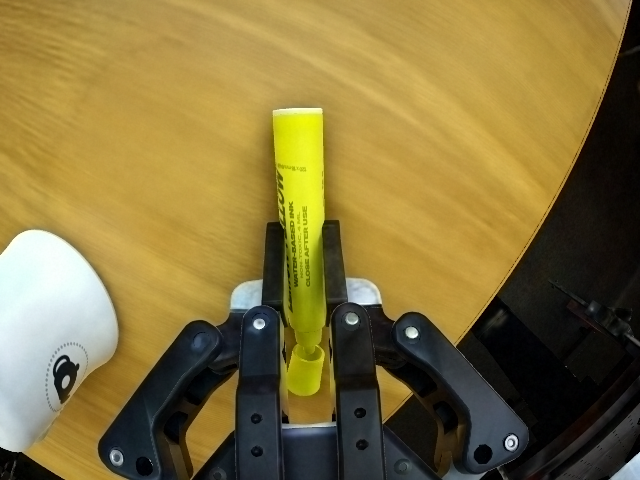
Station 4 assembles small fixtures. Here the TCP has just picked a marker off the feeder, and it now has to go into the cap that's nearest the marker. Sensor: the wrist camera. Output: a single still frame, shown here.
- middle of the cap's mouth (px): (308, 352)
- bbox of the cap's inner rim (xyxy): [295, 343, 321, 360]
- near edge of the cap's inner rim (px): (307, 360)
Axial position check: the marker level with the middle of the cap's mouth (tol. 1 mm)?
yes
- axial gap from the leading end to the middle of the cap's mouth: 0.0004 m
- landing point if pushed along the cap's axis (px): (309, 354)
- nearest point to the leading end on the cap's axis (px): (308, 351)
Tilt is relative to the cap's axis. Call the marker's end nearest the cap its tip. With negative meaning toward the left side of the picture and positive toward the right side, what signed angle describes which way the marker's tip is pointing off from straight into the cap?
+11°
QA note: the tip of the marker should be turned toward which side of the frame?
Left
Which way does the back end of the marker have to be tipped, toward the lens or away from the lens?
Away from the lens
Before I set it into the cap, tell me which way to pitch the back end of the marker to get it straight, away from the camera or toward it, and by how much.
Away from the camera by 2°
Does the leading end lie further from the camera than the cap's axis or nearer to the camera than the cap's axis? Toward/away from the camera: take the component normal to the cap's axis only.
nearer
